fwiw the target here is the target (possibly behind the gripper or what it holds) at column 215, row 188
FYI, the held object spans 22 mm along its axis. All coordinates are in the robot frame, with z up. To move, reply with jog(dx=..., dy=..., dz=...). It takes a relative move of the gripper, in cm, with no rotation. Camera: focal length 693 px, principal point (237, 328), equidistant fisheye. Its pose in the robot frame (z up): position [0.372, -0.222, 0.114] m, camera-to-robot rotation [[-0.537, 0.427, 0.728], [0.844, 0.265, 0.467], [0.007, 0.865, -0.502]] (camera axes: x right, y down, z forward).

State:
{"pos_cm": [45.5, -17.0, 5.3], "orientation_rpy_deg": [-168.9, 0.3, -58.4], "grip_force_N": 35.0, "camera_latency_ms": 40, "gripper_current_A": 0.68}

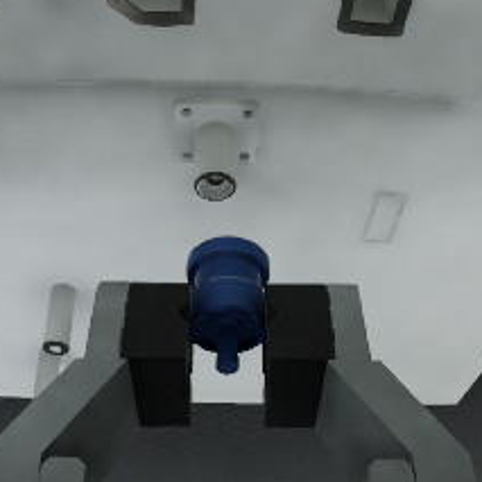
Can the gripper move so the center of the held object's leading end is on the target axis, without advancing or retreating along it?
jog(dx=0.4, dy=-0.1, dz=0.0)
